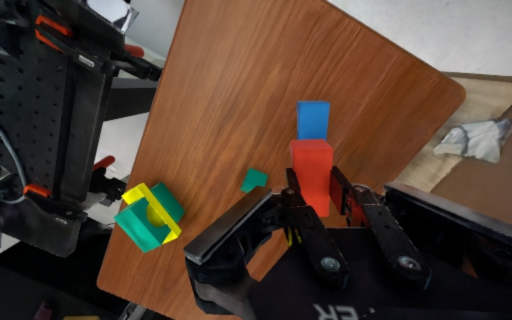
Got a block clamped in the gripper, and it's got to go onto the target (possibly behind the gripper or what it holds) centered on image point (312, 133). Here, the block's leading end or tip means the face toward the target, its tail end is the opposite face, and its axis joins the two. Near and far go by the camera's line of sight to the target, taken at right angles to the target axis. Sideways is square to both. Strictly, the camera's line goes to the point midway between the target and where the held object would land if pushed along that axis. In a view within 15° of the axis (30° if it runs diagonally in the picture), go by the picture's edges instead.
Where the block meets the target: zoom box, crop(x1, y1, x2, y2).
crop(230, 70, 410, 250)
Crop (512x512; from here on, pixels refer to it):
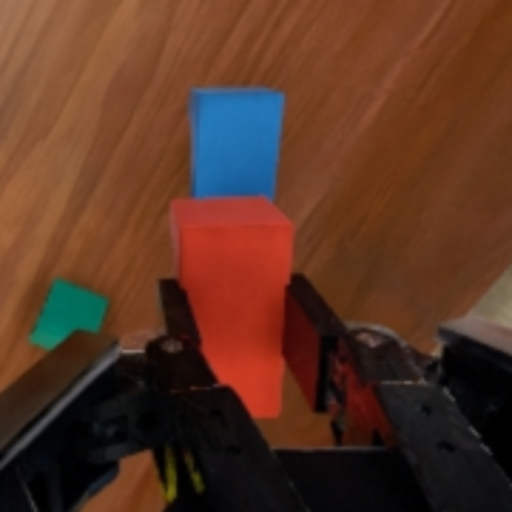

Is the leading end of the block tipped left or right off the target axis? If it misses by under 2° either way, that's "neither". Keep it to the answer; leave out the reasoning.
neither

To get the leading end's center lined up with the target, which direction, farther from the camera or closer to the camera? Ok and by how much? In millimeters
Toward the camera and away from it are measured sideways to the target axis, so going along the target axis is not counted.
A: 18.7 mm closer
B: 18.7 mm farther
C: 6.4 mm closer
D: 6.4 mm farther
A

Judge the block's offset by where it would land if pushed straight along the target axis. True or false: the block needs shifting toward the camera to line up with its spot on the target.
True

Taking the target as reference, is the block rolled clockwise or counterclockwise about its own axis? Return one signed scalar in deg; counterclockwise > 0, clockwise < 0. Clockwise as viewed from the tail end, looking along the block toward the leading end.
2

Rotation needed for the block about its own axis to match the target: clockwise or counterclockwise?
clockwise

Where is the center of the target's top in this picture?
[235, 180]

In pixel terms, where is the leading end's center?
[215, 286]

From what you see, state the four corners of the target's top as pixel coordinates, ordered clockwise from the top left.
[198, 93], [285, 92], [269, 259], [190, 259]

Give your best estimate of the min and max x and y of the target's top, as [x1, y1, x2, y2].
[190, 92, 285, 259]

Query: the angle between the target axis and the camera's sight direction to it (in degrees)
17°

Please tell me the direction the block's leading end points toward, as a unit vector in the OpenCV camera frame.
[0.06, -0.35, 0.93]

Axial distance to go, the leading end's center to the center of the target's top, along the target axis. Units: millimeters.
Hard to tell from this far: probably 13 to 36 mm. A closer look would settle it.

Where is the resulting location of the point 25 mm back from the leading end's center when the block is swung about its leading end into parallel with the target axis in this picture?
[229, 321]

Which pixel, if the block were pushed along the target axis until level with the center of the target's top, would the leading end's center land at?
[202, 254]
